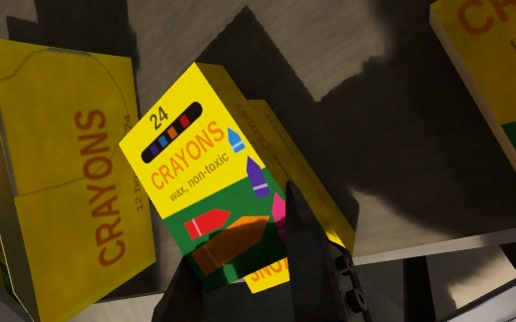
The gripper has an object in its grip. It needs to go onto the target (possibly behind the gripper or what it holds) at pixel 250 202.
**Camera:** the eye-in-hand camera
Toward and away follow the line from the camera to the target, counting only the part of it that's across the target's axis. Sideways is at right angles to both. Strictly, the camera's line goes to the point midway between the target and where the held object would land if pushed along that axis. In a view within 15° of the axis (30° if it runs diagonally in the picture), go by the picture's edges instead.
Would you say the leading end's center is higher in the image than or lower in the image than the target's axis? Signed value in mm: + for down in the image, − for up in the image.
-22.8

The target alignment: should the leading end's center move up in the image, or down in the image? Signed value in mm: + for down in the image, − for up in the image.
22.8

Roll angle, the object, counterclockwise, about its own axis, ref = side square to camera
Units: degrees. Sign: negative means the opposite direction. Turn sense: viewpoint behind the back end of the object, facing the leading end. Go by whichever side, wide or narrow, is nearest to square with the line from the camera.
11

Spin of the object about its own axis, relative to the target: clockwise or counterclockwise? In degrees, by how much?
Counterclockwise, 1°

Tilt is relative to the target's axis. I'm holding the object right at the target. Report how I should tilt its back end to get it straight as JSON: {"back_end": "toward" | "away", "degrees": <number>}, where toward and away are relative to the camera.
{"back_end": "away", "degrees": 5}

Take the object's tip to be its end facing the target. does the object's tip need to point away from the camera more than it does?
no
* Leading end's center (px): (226,169)
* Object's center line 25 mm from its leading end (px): (202,180)
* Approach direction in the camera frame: [0.53, -0.14, 0.84]
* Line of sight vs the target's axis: 35°
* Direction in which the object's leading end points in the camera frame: [0.45, -0.13, 0.89]
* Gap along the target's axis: 5.2 mm
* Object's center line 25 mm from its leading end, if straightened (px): (198,180)
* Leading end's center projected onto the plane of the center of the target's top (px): (231,167)
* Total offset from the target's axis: 22.8 mm
